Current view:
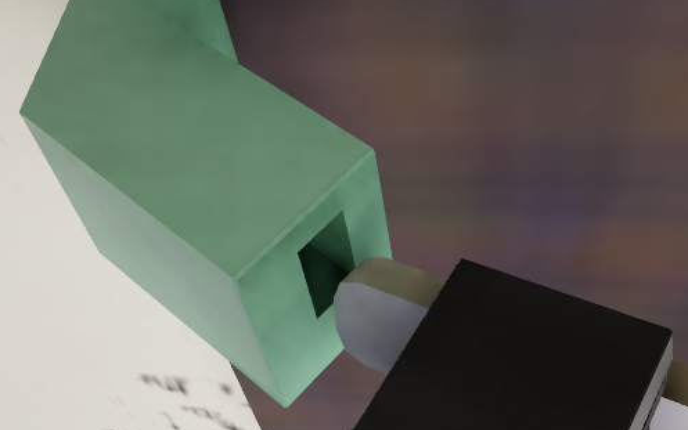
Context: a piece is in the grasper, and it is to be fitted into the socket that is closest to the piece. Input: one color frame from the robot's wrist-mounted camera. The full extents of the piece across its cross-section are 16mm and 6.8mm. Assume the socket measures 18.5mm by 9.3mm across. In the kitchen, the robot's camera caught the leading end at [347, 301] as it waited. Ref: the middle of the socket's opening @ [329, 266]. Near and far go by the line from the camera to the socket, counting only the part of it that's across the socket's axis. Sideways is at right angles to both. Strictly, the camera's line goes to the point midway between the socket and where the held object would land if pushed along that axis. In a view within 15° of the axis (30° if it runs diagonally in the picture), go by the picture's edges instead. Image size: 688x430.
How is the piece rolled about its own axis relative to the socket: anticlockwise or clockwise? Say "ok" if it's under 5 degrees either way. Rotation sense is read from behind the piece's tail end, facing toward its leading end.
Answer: clockwise
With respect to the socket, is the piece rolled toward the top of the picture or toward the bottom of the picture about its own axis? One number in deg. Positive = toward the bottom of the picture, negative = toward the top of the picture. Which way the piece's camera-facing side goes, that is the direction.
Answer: -17
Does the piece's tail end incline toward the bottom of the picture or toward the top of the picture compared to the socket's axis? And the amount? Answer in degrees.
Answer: 13 degrees up
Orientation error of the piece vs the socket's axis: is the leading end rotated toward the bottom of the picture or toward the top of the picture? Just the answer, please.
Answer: down
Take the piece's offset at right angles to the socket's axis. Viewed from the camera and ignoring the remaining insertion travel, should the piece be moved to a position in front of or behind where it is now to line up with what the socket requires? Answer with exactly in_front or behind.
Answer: in_front
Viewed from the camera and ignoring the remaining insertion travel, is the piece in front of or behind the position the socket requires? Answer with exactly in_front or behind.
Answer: behind
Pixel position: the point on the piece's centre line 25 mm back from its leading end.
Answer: [495, 359]
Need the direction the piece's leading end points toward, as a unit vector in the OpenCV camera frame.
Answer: [-0.85, -0.26, 0.46]
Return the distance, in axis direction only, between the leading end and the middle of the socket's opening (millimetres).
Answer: 2.8
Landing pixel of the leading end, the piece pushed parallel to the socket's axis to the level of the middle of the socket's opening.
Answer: [334, 291]
